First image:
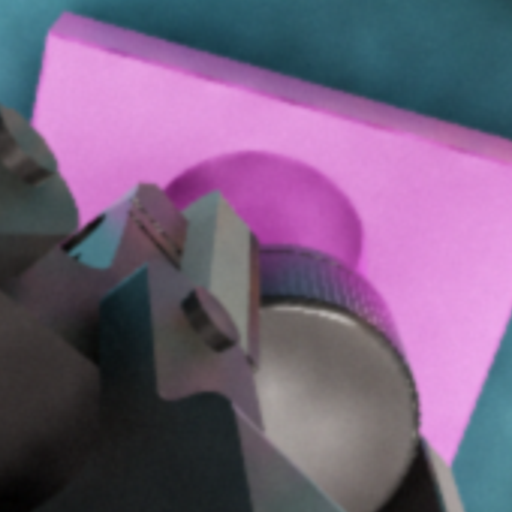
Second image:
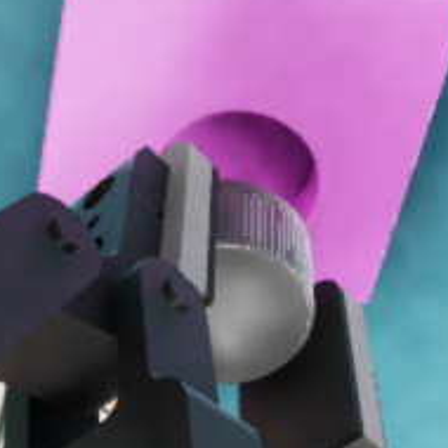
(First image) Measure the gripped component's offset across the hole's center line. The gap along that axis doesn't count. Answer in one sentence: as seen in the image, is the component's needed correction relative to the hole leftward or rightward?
Its needed correction is leftward.

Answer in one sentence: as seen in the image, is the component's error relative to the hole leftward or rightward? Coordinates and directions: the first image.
Its error is rightward.

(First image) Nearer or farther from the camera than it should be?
farther
